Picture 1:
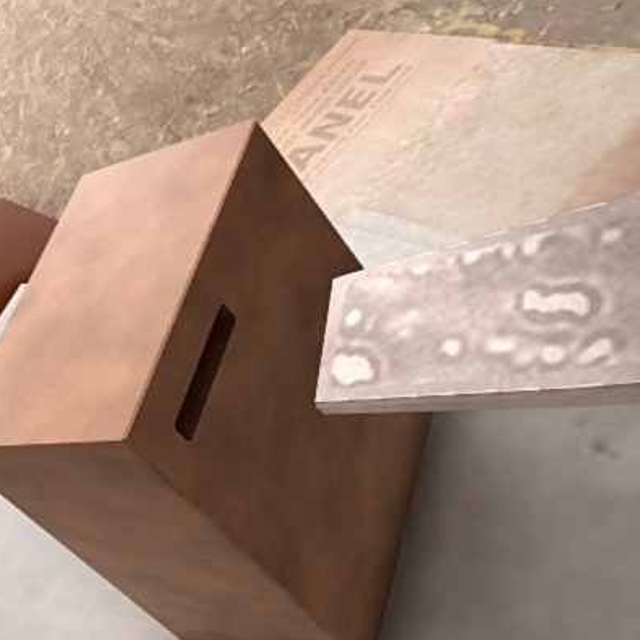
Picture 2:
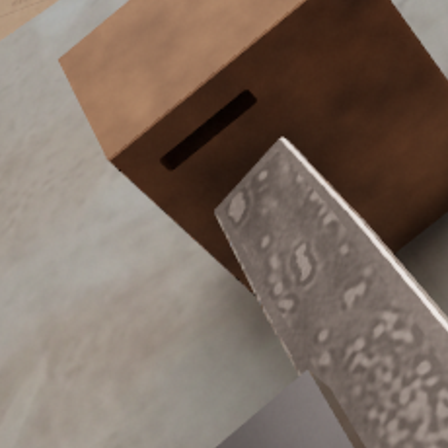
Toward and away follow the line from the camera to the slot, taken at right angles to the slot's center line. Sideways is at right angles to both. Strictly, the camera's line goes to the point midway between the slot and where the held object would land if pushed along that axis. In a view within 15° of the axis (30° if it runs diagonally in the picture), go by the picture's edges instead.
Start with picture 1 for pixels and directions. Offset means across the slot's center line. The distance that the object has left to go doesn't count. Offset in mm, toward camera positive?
-2 mm
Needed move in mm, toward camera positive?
2 mm
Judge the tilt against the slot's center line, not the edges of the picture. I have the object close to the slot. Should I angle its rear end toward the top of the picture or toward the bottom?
Bottom
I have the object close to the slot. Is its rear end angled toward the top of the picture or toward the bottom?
Top
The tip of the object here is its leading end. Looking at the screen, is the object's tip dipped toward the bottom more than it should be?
Yes
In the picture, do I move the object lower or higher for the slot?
Move it lower in the picture.
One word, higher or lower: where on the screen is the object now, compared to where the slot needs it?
higher
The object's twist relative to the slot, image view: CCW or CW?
CCW
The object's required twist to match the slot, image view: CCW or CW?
CW
